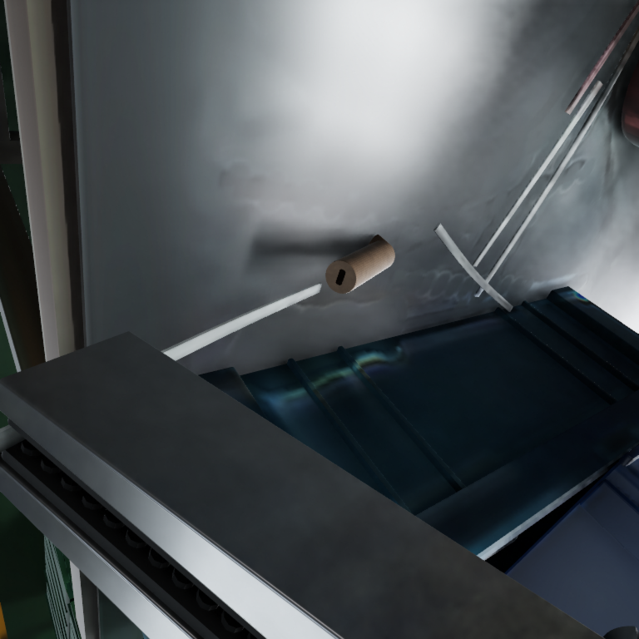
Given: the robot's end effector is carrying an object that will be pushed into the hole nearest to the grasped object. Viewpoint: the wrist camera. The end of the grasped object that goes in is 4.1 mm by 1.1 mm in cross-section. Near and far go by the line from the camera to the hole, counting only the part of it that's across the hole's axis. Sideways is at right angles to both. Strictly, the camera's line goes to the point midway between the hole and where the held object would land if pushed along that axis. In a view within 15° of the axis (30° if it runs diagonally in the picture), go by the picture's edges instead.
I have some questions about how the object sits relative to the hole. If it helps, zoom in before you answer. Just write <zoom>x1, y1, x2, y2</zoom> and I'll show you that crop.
<zoom>270, 230, 370, 330</zoom>
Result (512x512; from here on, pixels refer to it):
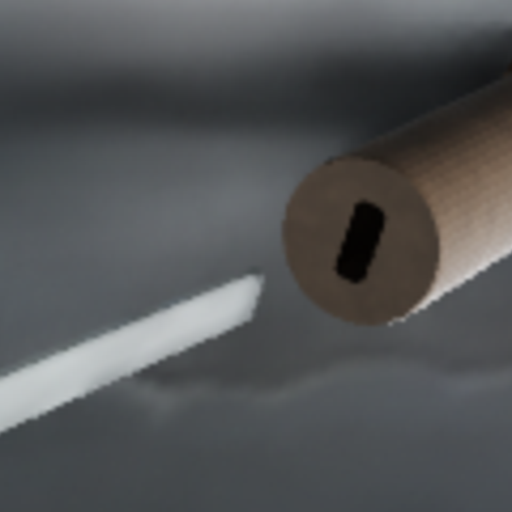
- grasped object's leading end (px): (250, 294)
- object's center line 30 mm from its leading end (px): (4, 414)
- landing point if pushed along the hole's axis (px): (259, 289)
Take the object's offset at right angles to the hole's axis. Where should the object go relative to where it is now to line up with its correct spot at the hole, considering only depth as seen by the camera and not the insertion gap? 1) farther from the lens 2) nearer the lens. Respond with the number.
2
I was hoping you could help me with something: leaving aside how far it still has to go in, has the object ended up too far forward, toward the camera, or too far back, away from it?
back
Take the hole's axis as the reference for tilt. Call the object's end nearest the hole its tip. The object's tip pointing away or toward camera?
away
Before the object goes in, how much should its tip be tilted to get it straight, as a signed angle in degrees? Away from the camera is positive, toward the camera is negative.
-4°
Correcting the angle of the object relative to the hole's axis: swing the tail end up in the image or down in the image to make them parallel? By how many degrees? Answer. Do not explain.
down, 1°
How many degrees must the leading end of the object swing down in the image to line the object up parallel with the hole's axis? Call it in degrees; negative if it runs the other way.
-1
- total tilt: 4°
